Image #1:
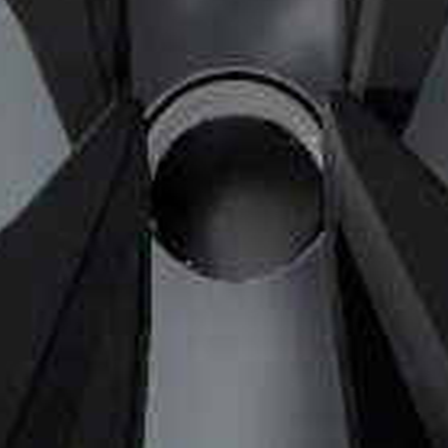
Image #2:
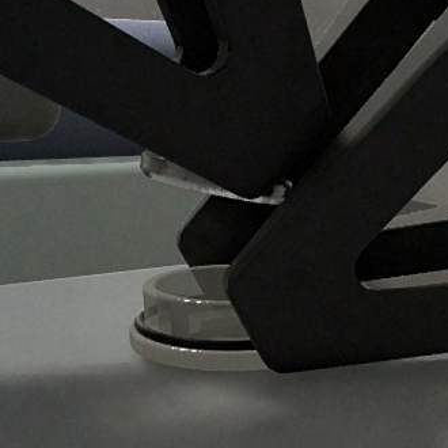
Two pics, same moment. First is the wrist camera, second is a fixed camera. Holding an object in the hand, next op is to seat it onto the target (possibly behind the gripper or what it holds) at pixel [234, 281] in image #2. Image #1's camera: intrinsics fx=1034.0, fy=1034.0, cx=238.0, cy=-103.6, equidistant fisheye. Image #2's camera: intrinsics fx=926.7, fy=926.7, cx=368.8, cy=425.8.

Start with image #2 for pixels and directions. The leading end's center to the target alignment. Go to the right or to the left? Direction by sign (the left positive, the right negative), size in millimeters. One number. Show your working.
Leading end at (215, 189), target at (234, 281)
Gap along the axis ≈ 12.7 mm
Pushed straight on, it lands at (218, 282)
Its miss has a component of 16.3 px to the left
Scale that way ≈ 7.25 px/mm
Offset = 16.3 / 7.25 = 2.2 mm
So: -2.2

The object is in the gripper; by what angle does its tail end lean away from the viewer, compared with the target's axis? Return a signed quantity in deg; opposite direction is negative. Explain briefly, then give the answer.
If it were straight, the object would be seen about 83° from end-on
It's seen about 86° from end-on
Its tail end leans 86 - 83 = 3° away from the viewer, so its leading end points toward the viewer
So: 3

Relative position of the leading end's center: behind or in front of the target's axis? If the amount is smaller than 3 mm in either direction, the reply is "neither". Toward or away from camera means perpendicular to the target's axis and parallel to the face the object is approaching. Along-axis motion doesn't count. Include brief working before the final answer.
Leading end at (215, 189), target at (234, 281)
Gap along the axis ≈ 12.7 mm
Pushed straight on, it lands at (218, 282)
Its miss has a component of 0.8 px toward the viewer
Scale that way ≈ 1.61 px/mm
Offset = 0.8 / 1.61 = 0.5 mm
So: neither

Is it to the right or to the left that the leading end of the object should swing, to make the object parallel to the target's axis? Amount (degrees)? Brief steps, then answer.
Leading end at (215, 189)
10 mm back along its center line: (227, 112)
If it were straight, that would be at (212, 110)
The difference has a component of 15.4 px to the right
At about 7.76 px/mm, that's 15.4 / 7.76 = 2.0 mm
Its tail end leans asin(2.0 / 10) = 12° that way, so its leading end points to the left
So: right, 12°
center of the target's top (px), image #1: (235, 176)
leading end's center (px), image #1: (237, 200)
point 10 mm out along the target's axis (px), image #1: (237, 179)
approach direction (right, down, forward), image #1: [-0.02, 0.23, 0.97]
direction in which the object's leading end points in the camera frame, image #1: [0.00, 0.43, 0.90]
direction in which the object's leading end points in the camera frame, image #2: [-0.21, 0.94, 0.28]
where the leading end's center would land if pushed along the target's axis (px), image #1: (235, 194)
